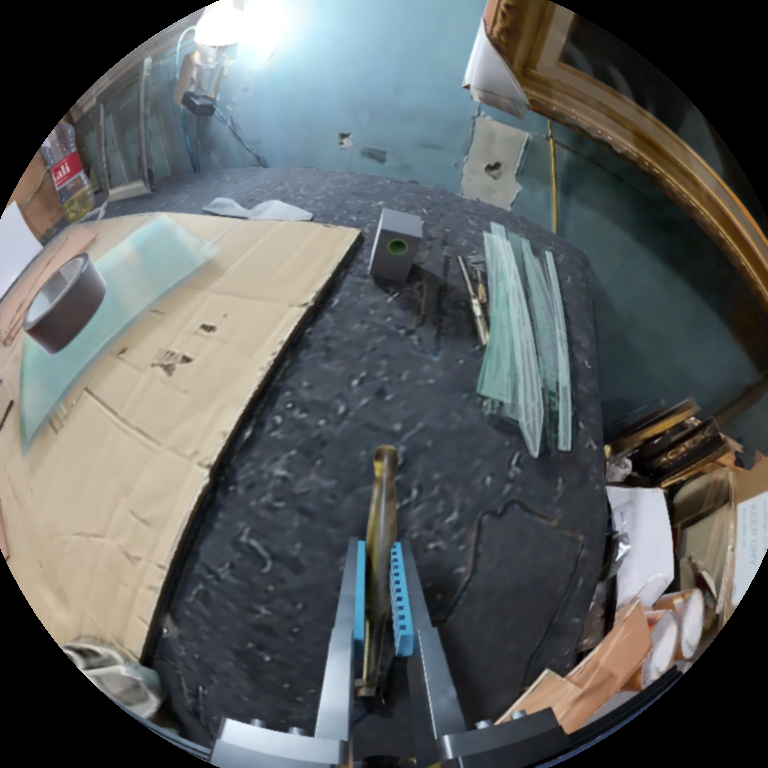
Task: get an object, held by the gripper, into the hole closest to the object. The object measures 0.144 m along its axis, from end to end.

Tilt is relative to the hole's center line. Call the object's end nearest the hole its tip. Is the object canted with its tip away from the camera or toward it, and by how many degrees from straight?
Tip toward the camera, 12.0°
